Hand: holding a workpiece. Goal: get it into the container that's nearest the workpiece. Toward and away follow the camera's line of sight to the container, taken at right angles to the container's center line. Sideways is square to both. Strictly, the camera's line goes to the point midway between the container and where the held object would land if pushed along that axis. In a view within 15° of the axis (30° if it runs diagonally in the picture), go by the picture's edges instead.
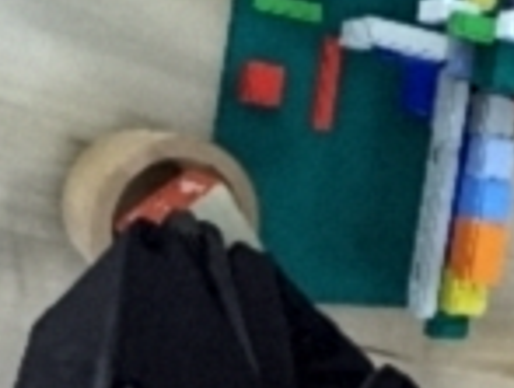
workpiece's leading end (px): (175, 234)
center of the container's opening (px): (179, 225)
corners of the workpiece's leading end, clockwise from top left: (113, 223), (187, 170), (233, 243), (164, 297)
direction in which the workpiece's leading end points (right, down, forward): [-0.37, -0.08, 0.93]
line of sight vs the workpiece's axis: 22 degrees
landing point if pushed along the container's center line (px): (174, 233)

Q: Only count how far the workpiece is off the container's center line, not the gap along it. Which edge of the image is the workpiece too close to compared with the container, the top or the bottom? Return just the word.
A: bottom

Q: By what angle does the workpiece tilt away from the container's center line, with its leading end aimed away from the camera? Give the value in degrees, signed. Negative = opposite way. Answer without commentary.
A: 0
